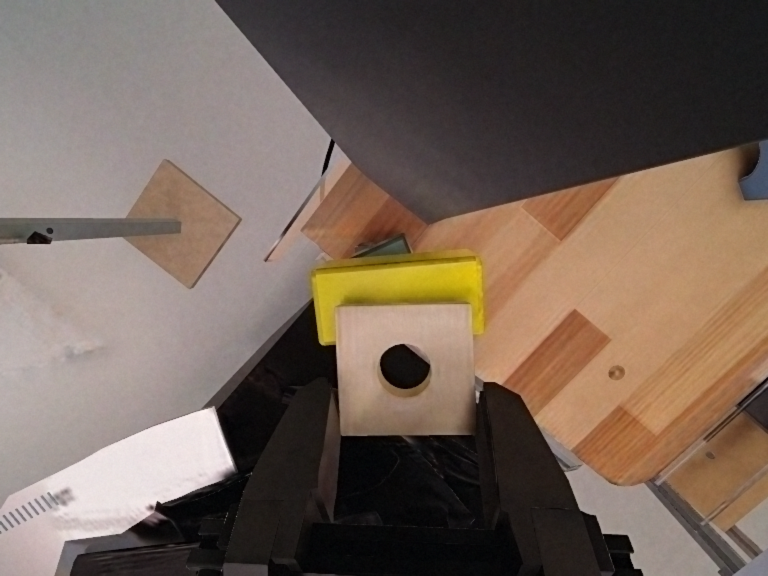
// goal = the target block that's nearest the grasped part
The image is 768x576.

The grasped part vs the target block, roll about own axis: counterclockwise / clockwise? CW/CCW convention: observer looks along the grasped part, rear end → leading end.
clockwise

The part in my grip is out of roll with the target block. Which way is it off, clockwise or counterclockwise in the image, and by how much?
Clockwise, by 2°.

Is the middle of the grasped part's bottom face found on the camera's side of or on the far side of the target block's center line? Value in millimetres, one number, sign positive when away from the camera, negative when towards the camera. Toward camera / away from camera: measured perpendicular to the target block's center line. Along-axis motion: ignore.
20

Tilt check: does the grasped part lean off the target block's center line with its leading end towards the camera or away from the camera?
away

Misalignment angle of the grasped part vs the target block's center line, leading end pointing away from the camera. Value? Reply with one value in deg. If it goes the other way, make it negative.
9
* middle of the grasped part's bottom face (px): [405, 362]
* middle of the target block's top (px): [397, 302]
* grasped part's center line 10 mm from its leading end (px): [404, 369]
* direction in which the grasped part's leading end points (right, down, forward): [0.08, -0.03, 1.00]

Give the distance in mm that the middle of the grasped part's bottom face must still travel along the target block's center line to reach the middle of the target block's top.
Unclear when looking along the axis: roughly 0 to 11 mm. A side view would help.
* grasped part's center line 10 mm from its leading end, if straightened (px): [405, 374]
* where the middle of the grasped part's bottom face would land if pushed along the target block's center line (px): [405, 356]
